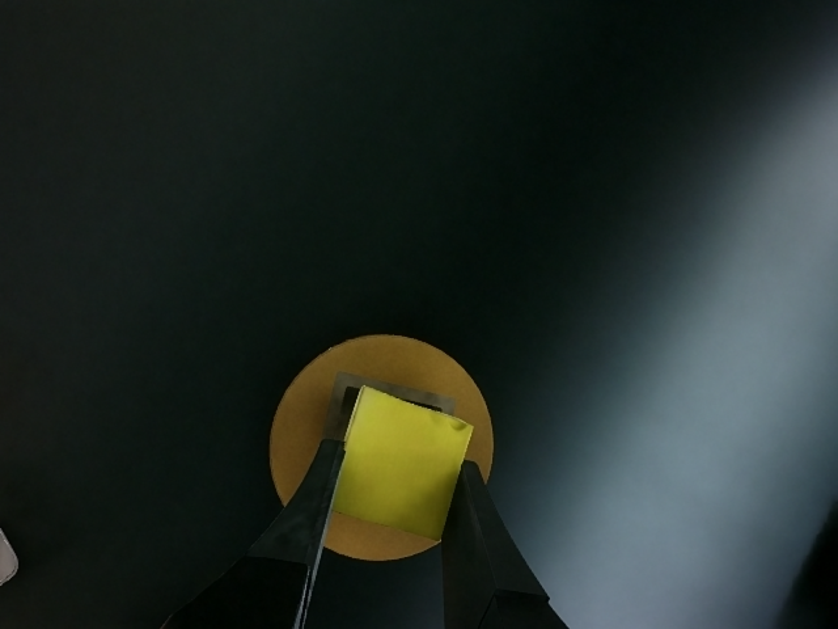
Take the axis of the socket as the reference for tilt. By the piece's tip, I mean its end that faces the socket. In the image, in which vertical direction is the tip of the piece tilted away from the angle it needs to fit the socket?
Down
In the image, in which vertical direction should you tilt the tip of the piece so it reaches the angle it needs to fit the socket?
Up
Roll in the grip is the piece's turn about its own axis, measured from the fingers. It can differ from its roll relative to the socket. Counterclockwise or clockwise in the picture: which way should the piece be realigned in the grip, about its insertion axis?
counterclockwise
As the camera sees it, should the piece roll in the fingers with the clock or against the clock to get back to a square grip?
against the clock
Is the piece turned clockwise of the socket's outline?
Yes.
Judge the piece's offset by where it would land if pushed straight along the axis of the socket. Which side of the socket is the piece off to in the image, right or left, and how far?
Right, 2.1 mm
